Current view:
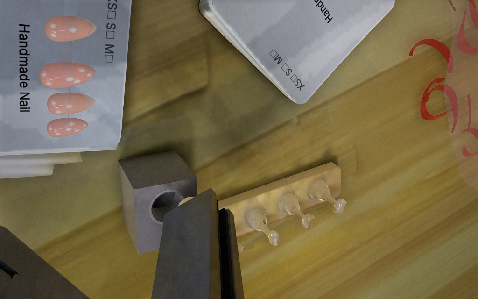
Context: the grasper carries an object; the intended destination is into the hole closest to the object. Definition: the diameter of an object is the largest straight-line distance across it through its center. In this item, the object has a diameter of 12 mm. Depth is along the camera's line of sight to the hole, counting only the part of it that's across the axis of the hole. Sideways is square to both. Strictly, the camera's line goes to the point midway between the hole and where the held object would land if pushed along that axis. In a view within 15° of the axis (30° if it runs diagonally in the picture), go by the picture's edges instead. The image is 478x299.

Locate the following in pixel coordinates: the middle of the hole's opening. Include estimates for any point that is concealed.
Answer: (168, 207)
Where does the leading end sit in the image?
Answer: (189, 210)
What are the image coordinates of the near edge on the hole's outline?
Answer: (160, 195)
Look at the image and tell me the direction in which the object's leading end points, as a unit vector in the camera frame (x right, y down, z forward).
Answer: [-0.50, -0.18, 0.85]
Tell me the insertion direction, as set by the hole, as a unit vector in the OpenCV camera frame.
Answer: [-0.42, -0.37, 0.83]
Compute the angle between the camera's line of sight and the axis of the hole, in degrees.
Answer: 34
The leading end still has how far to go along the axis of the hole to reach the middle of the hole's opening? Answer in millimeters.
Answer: 9.8 mm
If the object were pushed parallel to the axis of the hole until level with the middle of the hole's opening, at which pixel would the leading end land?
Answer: (182, 199)
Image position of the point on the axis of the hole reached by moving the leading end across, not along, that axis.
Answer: (175, 218)
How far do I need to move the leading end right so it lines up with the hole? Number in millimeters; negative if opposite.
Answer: -7.0
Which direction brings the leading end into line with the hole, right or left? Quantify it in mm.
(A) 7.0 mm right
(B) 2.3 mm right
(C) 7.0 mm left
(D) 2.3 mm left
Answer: C
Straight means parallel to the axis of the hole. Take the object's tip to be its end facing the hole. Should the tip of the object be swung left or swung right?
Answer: It should be swung right.
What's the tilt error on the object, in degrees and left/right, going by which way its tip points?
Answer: 9° left
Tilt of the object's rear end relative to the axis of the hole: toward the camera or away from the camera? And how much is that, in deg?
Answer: 8° toward
